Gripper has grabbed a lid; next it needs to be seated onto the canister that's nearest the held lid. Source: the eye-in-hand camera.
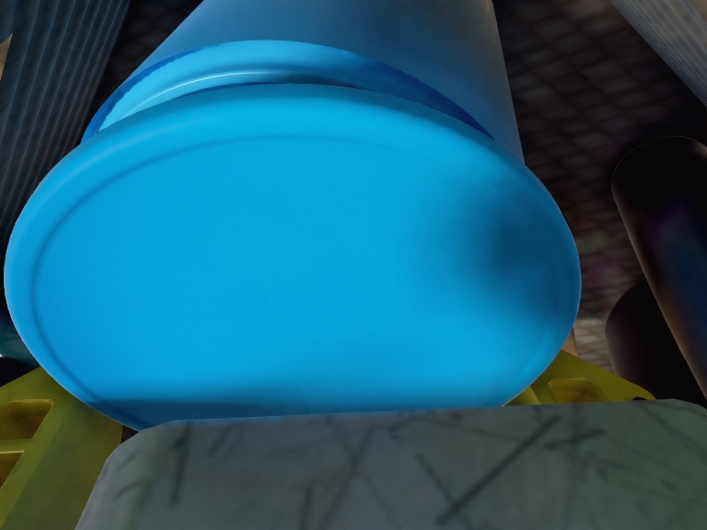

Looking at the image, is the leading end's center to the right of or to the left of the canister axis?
right

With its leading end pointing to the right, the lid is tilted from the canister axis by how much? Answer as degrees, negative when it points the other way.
-10

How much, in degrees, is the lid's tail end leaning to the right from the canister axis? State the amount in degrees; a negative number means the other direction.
10

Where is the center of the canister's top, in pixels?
[299, 279]

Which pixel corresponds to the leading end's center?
[305, 327]

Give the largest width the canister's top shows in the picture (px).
452 px

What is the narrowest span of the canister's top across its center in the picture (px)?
314 px

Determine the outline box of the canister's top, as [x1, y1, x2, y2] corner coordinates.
[82, 68, 522, 395]

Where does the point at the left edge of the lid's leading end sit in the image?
[20, 297]

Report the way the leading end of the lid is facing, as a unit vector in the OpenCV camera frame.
[-0.05, -0.72, 0.69]

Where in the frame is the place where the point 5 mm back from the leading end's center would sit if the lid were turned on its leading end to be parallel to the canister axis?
[300, 348]

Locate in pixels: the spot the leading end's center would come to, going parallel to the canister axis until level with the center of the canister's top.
[316, 283]
